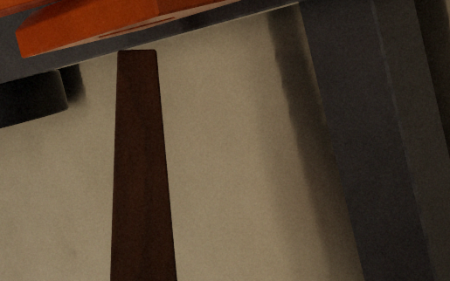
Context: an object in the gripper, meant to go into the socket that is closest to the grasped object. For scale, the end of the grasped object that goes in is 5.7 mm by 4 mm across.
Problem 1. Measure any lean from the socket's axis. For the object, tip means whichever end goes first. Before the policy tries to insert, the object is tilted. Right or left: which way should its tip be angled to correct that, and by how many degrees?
Left, 13 degrees
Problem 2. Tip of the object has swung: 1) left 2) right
2
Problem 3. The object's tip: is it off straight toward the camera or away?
Away, by 17°.
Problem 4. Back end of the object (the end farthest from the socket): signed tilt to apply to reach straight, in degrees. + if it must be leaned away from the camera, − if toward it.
17°
